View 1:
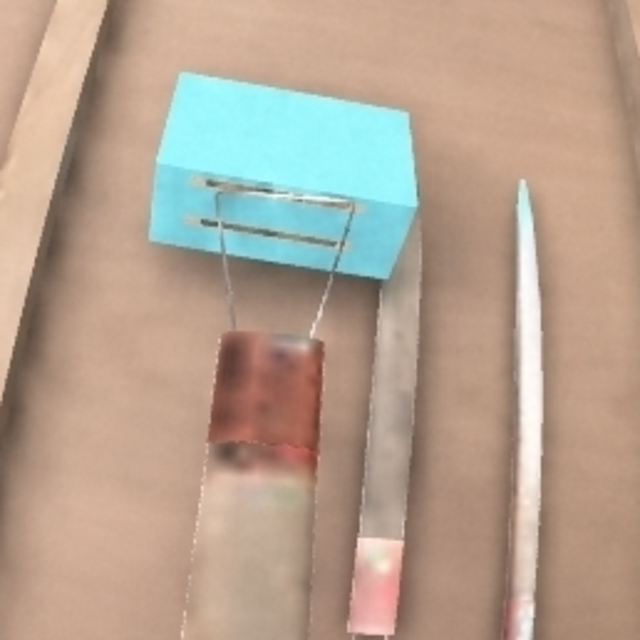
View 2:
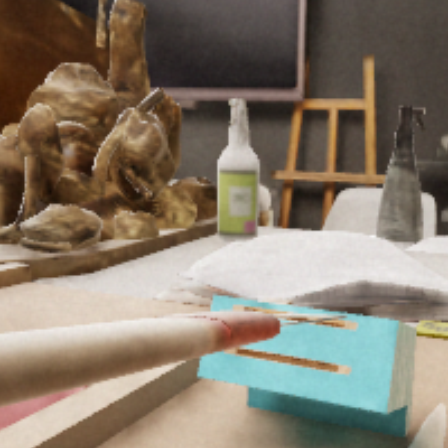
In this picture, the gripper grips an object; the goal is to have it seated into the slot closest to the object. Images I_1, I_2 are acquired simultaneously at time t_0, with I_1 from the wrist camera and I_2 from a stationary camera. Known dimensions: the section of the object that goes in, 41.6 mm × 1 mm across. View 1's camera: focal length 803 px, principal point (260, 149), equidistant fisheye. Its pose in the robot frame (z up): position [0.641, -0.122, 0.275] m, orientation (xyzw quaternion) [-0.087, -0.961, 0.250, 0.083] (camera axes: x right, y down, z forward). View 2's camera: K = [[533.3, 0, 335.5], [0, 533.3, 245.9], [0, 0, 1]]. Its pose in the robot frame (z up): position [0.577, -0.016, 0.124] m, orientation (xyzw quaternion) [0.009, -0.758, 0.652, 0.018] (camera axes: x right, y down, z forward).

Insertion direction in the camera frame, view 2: [0.28, 0.21, 0.93]
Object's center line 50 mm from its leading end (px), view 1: (272, 345)
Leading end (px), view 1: (285, 194)
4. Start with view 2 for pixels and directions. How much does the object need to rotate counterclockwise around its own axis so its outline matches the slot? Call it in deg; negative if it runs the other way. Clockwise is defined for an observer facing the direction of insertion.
-7
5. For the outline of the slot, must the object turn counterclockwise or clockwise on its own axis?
Clockwise
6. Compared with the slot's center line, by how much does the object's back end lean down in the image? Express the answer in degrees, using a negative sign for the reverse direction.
9
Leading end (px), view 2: (297, 315)
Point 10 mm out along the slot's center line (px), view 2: (283, 314)
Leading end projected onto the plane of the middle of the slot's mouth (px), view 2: (298, 315)
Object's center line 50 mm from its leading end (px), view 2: (238, 326)
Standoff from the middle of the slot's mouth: 0.0002 m
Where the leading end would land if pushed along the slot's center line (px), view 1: (285, 194)
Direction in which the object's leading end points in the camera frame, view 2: [0.29, 0.06, 0.95]
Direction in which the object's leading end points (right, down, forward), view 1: [0.09, -0.75, 0.66]
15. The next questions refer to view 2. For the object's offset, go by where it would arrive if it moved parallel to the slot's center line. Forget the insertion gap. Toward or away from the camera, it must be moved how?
Away from the camera
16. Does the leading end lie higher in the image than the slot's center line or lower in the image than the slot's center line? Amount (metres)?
Higher, 0.0009 m
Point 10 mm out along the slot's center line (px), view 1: (276, 218)
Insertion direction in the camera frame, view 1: [0.07, -0.64, 0.77]
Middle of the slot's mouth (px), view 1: (278, 194)
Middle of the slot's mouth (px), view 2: (292, 316)
